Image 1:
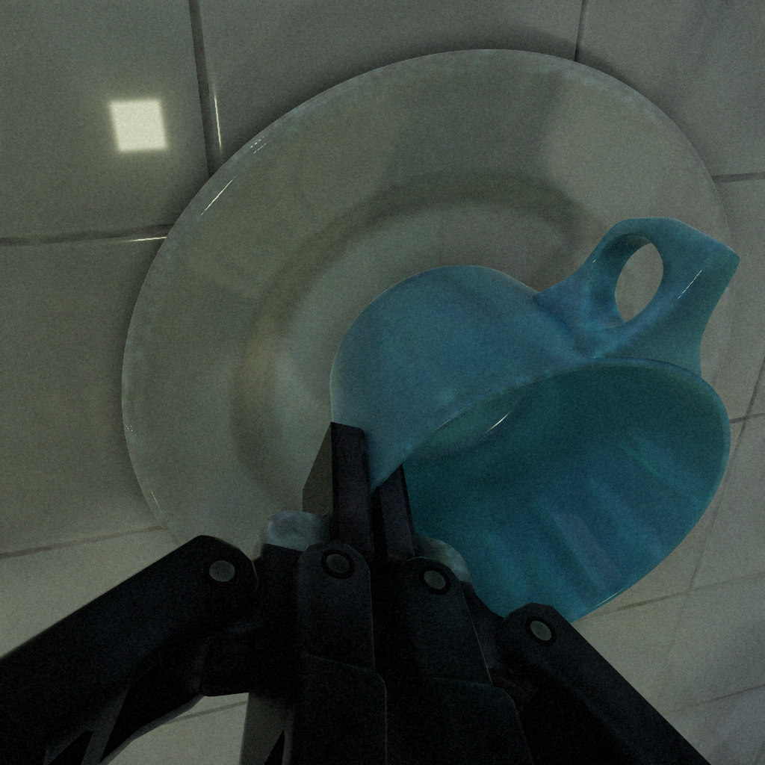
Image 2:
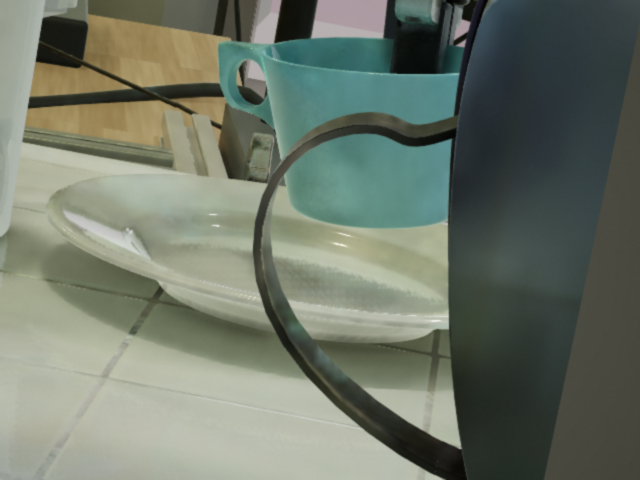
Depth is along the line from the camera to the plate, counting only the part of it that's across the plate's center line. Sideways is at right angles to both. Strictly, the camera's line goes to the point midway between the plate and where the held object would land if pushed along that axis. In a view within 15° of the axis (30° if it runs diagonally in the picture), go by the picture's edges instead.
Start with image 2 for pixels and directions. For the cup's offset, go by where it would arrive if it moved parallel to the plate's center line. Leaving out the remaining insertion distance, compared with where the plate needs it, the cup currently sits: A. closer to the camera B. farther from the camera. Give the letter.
B
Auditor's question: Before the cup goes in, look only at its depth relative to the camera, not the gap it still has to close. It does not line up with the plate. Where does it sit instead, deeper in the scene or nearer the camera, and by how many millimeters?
Deeper in the scene, 12.4 mm
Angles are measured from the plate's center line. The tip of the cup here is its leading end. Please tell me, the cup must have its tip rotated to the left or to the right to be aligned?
To the left.
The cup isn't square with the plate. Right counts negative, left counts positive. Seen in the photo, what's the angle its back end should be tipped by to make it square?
-6°
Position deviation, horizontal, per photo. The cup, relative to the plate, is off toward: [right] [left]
Right
